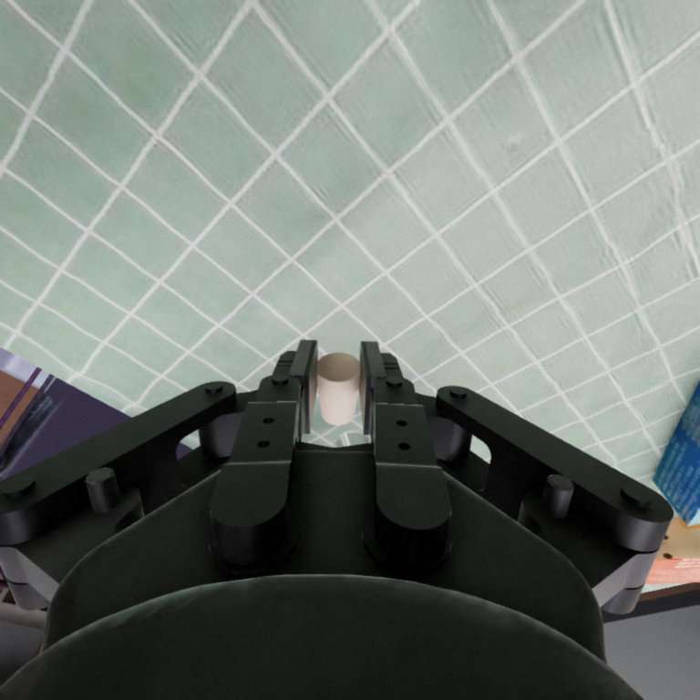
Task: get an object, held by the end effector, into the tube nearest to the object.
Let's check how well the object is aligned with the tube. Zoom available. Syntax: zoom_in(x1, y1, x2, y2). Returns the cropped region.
zoom_in(230, 340, 400, 510)
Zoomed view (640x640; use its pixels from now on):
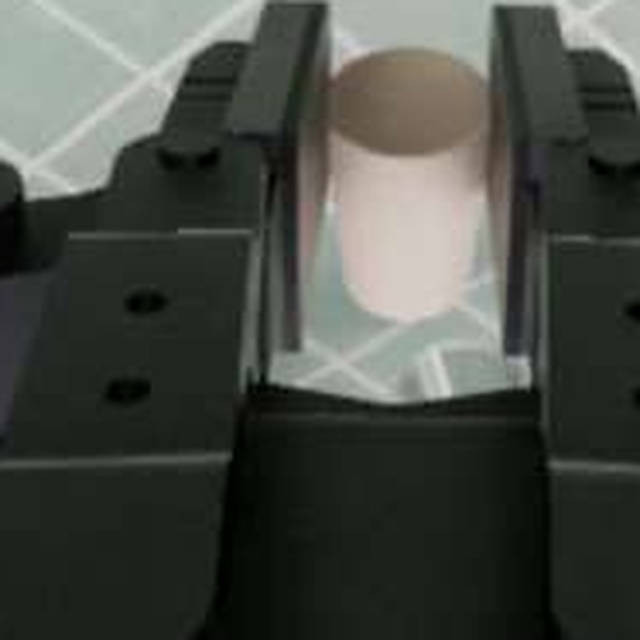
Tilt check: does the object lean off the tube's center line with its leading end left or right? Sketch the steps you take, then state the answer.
Leading end at (406, 274)
20 mm back along its center line: (408, 151)
If it were straight, that would be at (373, 160)
The difference has a component of 35.9 px right
At about 8.94 px/mm, that's 35.9 / 8.94 = 4.0 mm
Its rear end leans asin(4.0 / 20) = 12° that way, so its leading end points left
=> left
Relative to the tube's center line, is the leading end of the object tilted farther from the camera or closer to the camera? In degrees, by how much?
closer, 1°
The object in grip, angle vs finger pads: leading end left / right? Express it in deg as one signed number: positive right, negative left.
0
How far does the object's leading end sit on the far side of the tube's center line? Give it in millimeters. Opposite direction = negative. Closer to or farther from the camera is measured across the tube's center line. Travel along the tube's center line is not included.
0.7
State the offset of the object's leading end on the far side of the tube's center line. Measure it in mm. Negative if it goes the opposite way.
0.7
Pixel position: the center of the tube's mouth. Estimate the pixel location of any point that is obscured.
(459, 397)
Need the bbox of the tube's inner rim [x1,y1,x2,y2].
[395, 344, 523, 455]
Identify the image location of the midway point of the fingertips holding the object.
(408, 109)
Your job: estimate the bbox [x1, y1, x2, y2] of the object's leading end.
[342, 228, 470, 323]
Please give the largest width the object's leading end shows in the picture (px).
129 px
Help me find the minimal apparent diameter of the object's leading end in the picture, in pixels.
95 px
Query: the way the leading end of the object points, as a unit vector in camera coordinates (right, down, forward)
[-0.03, 0.79, 0.61]
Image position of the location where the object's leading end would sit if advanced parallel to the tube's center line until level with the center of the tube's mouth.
(442, 398)
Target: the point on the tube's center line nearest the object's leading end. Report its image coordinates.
(424, 273)
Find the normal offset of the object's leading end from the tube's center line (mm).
2.2 mm
